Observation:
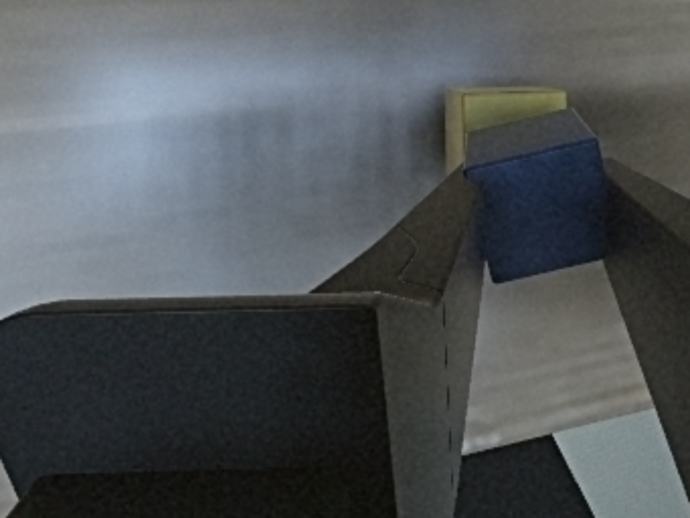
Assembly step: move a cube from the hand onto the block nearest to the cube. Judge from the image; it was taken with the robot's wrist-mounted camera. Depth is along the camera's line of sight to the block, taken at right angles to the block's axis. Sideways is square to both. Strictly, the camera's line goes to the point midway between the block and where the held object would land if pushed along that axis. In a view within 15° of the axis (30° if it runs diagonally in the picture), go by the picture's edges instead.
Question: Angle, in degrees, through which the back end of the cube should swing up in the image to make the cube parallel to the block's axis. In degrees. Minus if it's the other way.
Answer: 14
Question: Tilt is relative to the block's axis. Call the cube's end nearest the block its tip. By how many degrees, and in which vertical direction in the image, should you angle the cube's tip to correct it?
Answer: 14° down
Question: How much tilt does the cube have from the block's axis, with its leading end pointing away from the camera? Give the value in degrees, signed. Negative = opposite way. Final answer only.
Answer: 7
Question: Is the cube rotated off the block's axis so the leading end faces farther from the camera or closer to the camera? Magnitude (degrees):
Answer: Farther, 7 deg
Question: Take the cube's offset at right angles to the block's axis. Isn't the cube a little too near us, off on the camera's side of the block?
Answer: No
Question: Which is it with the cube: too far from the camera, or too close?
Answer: Too far from the camera, 2.8 mm.
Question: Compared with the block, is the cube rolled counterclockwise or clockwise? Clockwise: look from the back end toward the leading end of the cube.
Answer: Counterclockwise
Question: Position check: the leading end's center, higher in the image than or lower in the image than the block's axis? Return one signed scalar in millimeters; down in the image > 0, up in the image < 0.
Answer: 2.8
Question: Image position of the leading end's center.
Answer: (530, 167)
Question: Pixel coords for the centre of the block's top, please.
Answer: (516, 146)
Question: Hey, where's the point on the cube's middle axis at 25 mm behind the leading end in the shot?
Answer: (543, 212)
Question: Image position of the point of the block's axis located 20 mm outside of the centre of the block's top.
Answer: (544, 160)
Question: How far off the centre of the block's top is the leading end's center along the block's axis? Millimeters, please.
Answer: 7.7 mm
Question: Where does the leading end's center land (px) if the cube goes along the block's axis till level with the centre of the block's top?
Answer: (520, 161)
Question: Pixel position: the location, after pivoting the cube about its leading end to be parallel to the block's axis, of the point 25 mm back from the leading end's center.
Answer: (573, 192)
